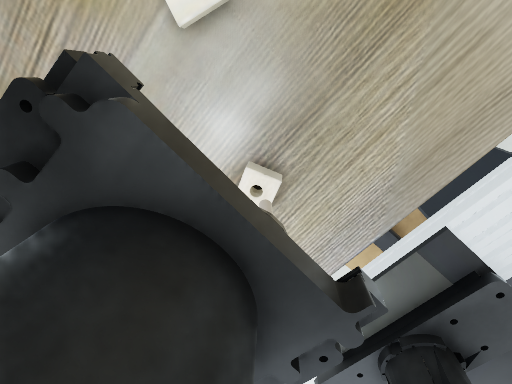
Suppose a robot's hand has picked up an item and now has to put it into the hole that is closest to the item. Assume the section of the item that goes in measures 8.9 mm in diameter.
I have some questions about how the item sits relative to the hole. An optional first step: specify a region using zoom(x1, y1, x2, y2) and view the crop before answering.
zoom(220, 130, 320, 230)
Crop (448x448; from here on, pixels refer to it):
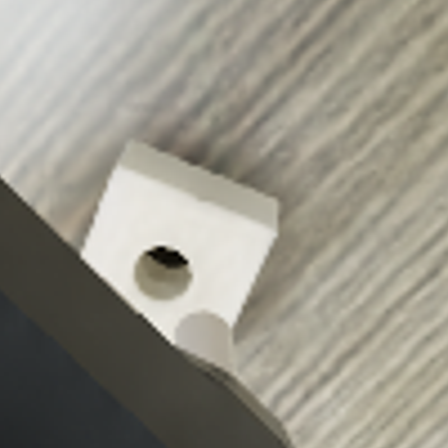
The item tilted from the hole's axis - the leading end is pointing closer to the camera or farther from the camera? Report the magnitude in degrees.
Unclear from this view: probably between 24° closer and 8° farther. A closer look or another angle would help.
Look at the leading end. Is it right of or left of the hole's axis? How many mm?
right, 8.6 mm
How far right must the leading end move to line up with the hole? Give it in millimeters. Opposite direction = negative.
-8.6
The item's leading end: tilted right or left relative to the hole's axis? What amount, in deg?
Unclear from this view: probably between 25° left and 4° right. I'd look again from closer, or from another side.
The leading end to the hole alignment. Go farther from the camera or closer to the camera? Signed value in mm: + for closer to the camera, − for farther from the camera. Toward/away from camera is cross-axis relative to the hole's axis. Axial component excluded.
-2.6
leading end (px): (202, 335)
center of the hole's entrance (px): (162, 274)
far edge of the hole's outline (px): (155, 300)
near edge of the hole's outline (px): (169, 248)
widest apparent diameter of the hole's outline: 58 px
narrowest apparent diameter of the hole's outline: 53 px
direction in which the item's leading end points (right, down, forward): [0.01, -0.44, 0.90]
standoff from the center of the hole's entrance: 23.9 mm
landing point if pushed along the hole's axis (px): (215, 274)
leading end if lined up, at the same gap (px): (143, 335)
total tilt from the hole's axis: 7°
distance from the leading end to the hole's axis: 9.0 mm
